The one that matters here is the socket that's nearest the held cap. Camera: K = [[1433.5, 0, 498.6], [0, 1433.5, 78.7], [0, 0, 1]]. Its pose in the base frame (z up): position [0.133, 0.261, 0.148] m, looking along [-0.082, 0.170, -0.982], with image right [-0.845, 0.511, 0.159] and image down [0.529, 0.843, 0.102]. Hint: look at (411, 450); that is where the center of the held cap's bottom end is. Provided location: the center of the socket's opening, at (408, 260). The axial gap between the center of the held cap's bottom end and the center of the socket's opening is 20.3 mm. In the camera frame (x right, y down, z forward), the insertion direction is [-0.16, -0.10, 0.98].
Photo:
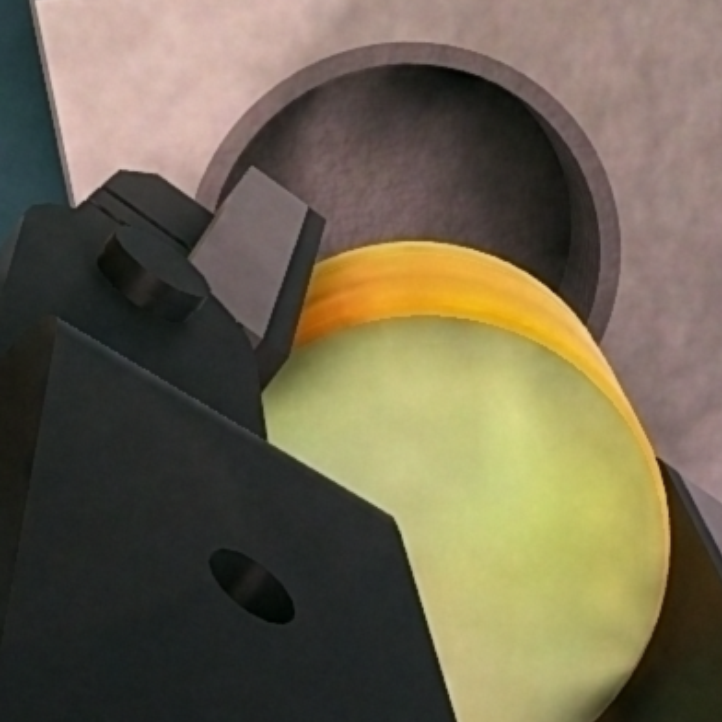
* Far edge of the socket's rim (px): (468, 439)
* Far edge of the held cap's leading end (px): (477, 642)
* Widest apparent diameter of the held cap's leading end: 428 px
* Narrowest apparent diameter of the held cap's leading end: 410 px
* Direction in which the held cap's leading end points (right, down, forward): [-0.09, -0.08, 0.99]
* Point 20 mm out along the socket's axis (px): (433, 320)
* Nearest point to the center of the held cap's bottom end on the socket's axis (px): (434, 321)
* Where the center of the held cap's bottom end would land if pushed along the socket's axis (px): (388, 368)
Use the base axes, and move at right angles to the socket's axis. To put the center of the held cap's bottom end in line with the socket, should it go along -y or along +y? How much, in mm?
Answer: 7.5 mm -y
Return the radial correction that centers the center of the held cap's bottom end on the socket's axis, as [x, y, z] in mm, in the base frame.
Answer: [-6.6, -7.5, 0.0]
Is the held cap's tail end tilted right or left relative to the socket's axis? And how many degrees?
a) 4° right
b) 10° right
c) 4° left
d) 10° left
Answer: c
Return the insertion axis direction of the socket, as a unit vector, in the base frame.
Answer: [0.00, 0.00, -1.00]
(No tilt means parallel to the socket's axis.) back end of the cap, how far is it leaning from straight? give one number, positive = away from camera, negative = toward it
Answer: -2°
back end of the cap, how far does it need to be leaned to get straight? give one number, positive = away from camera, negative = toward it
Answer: +2°
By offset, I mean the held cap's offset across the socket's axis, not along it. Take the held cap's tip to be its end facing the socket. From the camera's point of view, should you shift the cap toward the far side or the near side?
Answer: The near side
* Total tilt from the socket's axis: 4°
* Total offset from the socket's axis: 10.0 mm
